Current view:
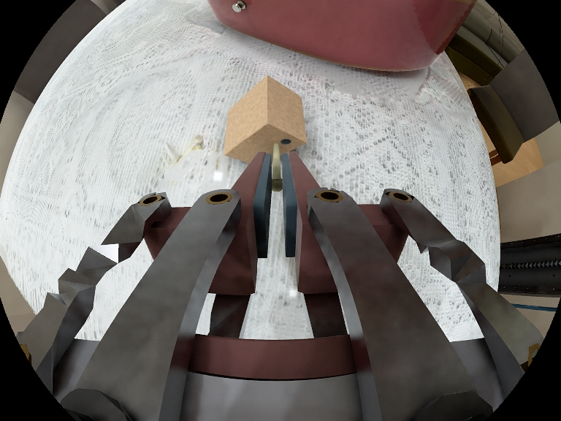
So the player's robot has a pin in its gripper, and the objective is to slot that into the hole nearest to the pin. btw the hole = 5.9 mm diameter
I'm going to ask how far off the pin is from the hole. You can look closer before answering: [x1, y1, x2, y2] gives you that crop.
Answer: [220, 100, 320, 200]
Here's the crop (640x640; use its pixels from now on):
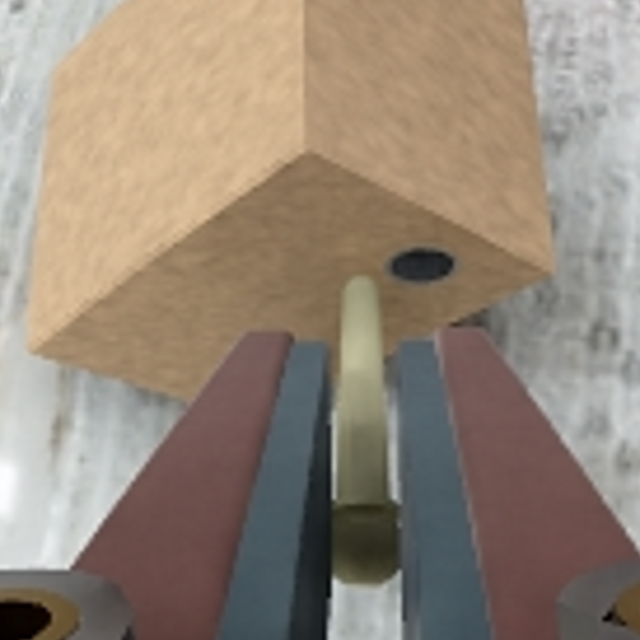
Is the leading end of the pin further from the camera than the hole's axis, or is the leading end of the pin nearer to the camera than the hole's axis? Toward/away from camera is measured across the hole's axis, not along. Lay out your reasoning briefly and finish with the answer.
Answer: Leading end at (361, 282), hole at (422, 266)
Gap along the axis ≈ 0.2 mm
Pushed straight in, it lands at (361, 280)
Its miss has a component of 12.1 px further from the camera
Scale that way ≈ 5.38 px/mm
Offset = 12.1 / 5.38 = 2.2 mm
=> further
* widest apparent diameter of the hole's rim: 63 px
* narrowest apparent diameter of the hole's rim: 32 px
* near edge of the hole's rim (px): (422, 249)
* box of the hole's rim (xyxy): [390, 249, 453, 281]
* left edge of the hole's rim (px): (390, 267)
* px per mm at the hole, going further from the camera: 5.5
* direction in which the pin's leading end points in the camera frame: [-0.02, -0.98, 0.22]
